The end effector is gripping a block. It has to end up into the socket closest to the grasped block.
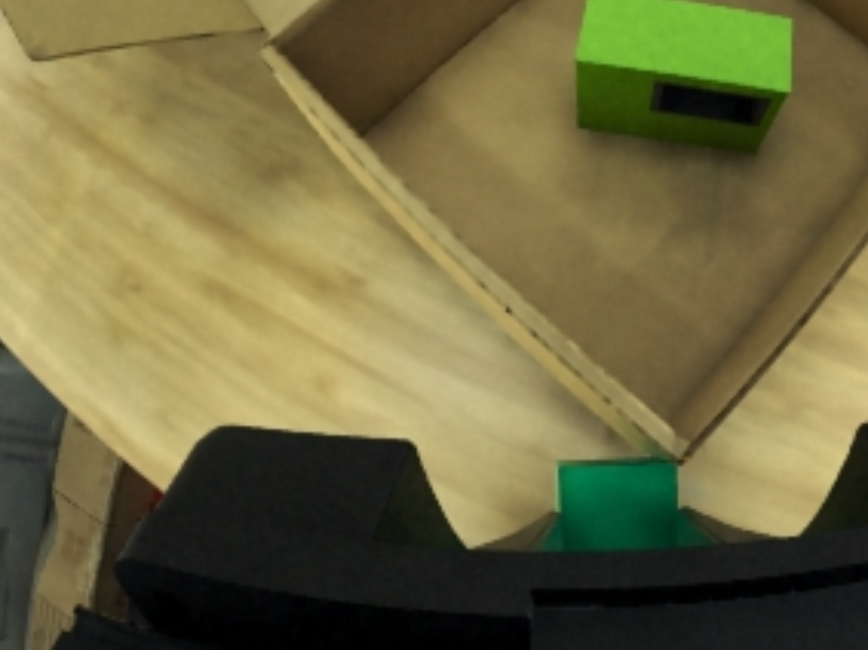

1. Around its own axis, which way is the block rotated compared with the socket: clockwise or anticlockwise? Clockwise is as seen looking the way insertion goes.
clockwise
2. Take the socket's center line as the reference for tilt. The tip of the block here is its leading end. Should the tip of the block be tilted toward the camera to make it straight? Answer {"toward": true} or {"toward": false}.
{"toward": false}
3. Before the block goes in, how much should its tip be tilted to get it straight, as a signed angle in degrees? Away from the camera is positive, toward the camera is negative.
+4°
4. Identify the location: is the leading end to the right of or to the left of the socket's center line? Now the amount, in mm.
left, 13.4 mm
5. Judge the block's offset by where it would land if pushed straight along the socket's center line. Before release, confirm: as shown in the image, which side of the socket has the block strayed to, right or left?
Left
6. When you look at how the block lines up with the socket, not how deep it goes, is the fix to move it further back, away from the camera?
Yes
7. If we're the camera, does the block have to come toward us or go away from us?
away from us
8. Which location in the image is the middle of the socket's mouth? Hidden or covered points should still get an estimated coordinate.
(708, 104)
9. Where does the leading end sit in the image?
(614, 461)
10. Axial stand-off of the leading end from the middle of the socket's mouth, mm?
104.8 mm
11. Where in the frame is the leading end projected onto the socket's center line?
(667, 467)
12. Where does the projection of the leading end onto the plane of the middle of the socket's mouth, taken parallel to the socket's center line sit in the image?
(665, 87)
